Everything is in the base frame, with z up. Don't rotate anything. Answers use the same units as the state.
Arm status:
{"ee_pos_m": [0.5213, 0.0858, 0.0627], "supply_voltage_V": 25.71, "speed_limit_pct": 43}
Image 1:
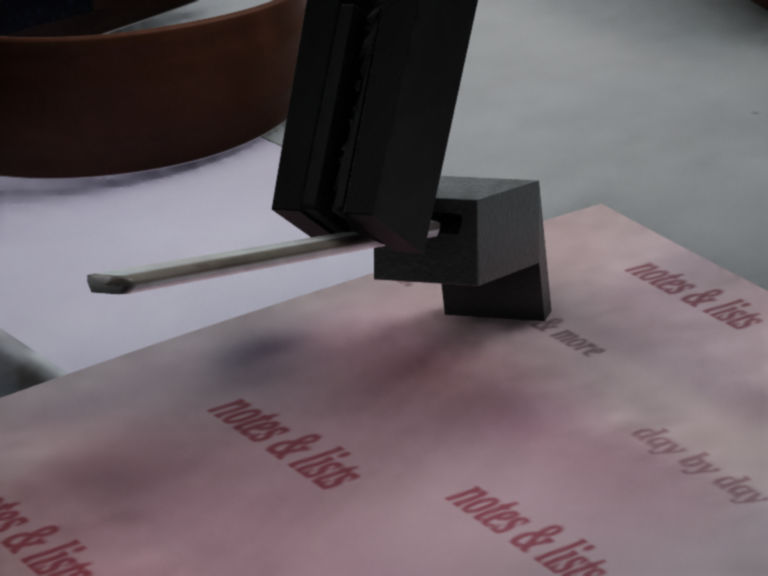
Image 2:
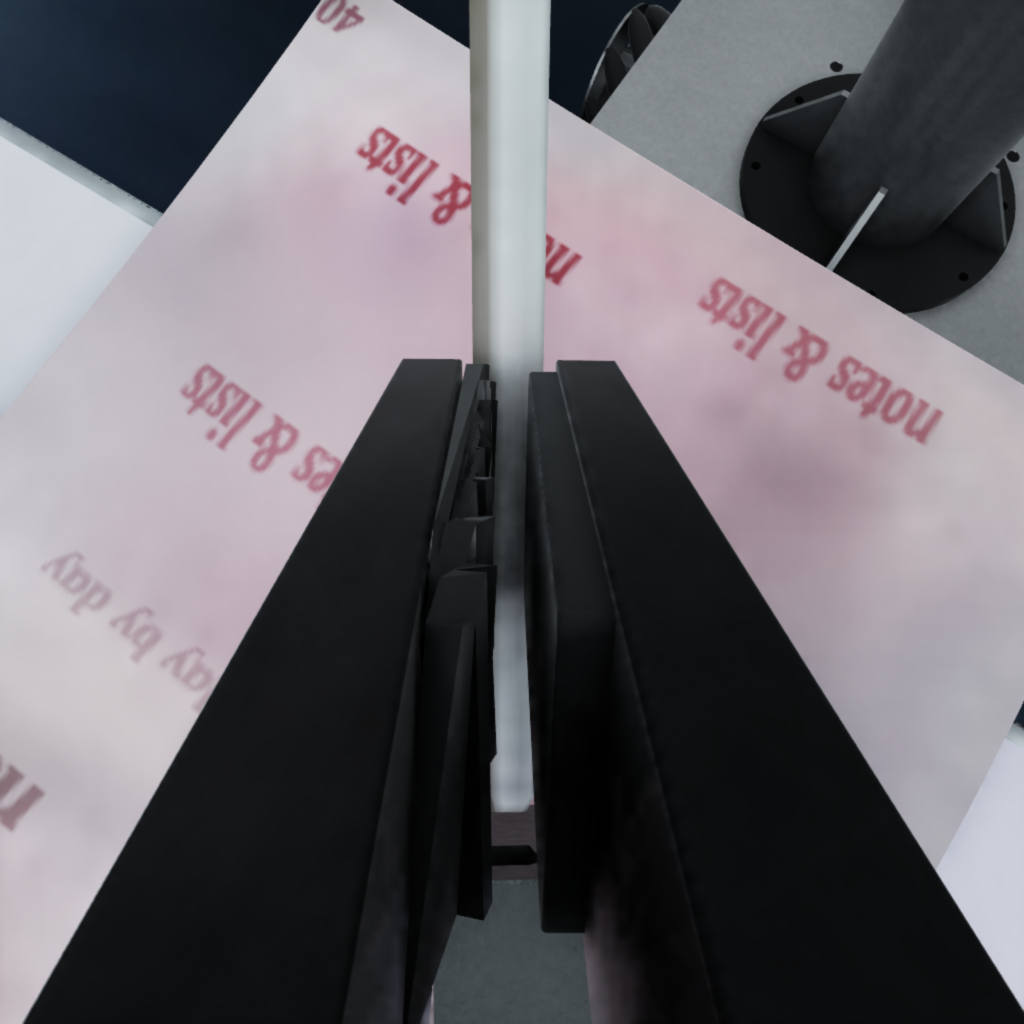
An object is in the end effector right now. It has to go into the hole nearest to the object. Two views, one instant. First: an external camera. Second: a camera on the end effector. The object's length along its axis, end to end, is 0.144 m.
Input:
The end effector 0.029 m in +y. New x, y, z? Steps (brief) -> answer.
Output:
Now at [0.5213, 0.0858, 0.0627]
Move by [0.0000, 0.0290, 0.0000]
x: 0.5213 + 0.0000 = 0.5213
y: 0.0858 + 0.0290 = 0.1148
z: 0.0627 + 0.0000 = 0.0627
Final answer: [0.5213, 0.1148, 0.0627]
